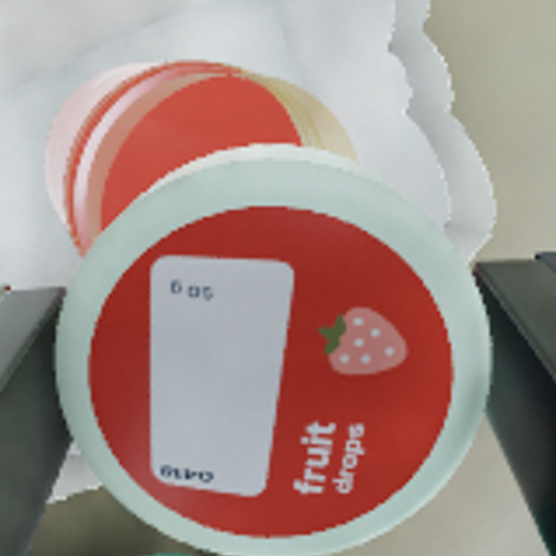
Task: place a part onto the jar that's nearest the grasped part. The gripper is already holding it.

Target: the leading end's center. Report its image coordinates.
[273, 338]

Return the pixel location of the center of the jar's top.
[242, 216]

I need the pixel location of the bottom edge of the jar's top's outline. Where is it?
[245, 349]

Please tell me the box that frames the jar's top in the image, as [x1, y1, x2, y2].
[102, 73, 365, 349]

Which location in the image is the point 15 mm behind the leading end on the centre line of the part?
[272, 382]

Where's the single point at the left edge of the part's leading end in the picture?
[87, 340]

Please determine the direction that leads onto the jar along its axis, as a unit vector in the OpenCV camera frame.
[-0.42, -0.34, 0.84]

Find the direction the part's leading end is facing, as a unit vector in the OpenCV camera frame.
[-0.01, -0.34, 0.94]

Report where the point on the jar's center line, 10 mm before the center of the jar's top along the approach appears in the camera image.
[266, 230]

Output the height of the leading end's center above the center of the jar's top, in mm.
20 mm

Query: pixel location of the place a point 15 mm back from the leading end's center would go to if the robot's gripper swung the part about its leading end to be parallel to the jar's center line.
[322, 381]

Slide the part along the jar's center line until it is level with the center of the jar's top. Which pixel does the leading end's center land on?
[225, 295]

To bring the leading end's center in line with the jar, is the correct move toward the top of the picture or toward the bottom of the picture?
up

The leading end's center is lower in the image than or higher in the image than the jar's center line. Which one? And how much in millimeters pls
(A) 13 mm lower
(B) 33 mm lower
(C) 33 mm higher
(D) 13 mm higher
A

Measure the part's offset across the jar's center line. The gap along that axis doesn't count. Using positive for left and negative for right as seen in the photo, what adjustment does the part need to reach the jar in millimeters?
-3 mm

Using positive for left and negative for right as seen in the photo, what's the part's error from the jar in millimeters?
+3 mm

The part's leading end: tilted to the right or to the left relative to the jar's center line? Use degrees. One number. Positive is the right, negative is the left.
24.7
